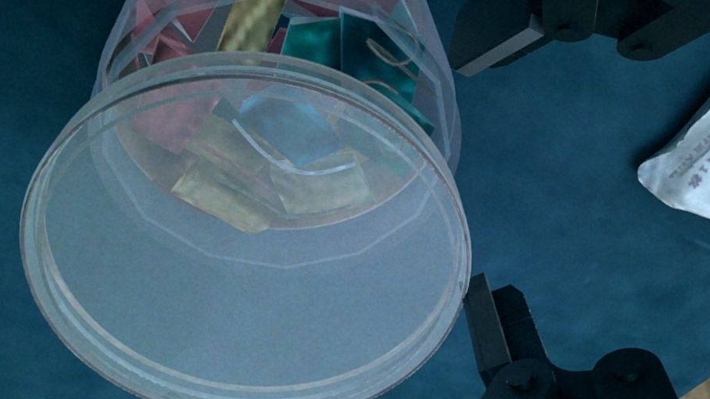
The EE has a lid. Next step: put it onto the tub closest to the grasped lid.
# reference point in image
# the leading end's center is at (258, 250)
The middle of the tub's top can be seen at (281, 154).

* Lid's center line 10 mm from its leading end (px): (254, 276)
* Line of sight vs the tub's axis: 38 degrees
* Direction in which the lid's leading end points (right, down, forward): [-0.06, -0.58, 0.81]
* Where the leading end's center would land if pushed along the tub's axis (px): (262, 170)
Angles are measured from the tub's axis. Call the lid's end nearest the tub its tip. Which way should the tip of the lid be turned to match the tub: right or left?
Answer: Left
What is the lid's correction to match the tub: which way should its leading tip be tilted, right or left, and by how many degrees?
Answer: Left, 3 degrees
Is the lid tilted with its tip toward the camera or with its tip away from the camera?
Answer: It's tilted 9° with its tip away from the camera.
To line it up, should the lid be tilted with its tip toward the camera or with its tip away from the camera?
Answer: Tilt it 9° with its tip toward the camera.
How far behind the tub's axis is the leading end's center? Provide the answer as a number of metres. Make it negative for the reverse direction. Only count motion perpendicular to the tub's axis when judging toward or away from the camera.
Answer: 0.006
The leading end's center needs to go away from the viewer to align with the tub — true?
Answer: No
